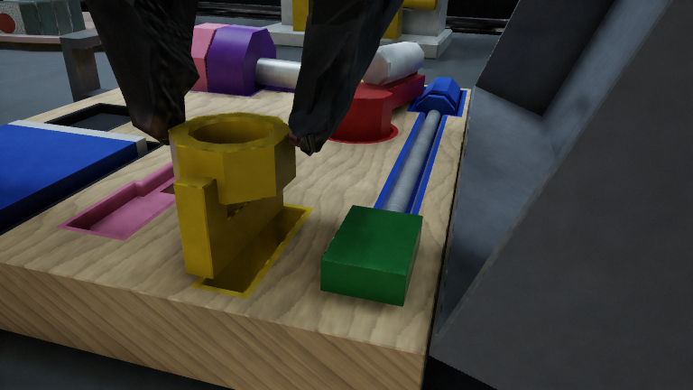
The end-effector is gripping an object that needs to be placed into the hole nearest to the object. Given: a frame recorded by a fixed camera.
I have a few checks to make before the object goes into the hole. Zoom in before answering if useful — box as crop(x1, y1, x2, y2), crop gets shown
crop(120, 100, 400, 380)
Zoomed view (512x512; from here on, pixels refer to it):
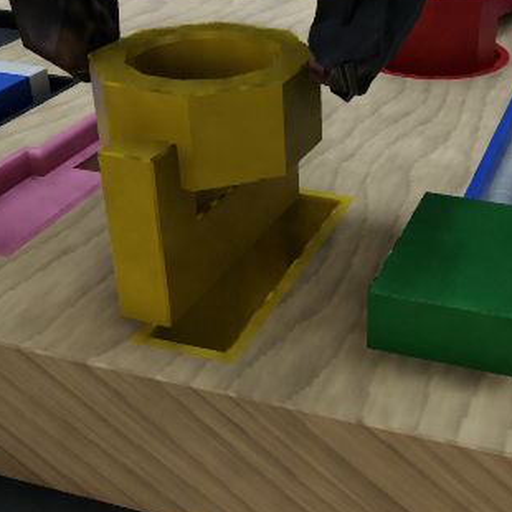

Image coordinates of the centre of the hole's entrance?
[258, 259]

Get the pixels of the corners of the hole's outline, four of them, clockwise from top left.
[282, 191], [340, 201], [225, 350], [151, 334]

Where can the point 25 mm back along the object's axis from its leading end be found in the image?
[206, 76]

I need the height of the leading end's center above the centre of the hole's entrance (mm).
1 mm

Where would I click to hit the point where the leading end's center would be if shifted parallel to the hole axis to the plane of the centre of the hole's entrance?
[221, 254]

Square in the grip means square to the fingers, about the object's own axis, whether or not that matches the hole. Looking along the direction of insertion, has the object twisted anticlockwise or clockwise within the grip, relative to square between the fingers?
clockwise

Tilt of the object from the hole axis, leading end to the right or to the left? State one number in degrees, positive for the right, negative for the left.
0

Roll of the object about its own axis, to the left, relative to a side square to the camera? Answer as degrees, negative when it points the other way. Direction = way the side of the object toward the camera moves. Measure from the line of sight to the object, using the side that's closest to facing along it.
32

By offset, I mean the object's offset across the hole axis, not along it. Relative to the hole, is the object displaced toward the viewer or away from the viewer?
Away from the viewer

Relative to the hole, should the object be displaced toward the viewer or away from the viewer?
Toward the viewer

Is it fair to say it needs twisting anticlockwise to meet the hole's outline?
Yes

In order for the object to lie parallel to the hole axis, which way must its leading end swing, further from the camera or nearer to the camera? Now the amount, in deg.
0°
